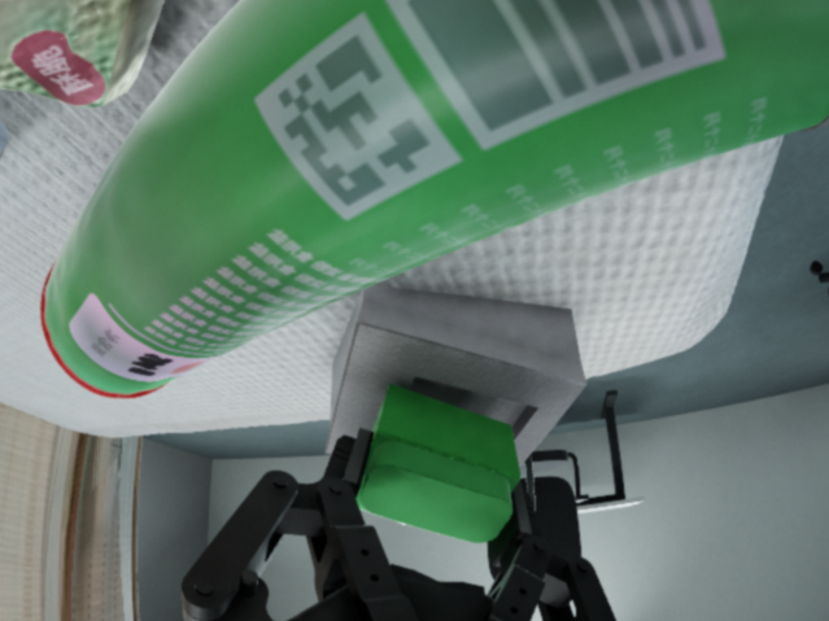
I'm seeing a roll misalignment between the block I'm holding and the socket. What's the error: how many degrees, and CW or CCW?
2° CW
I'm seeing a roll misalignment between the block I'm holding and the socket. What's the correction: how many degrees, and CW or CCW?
2° CCW
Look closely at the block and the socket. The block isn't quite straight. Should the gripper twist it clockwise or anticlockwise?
anticlockwise
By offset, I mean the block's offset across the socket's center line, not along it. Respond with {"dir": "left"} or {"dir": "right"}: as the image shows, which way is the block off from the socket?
{"dir": "left"}
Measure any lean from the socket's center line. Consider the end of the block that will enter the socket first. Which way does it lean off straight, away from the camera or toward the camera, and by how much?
Away from the camera, 18°
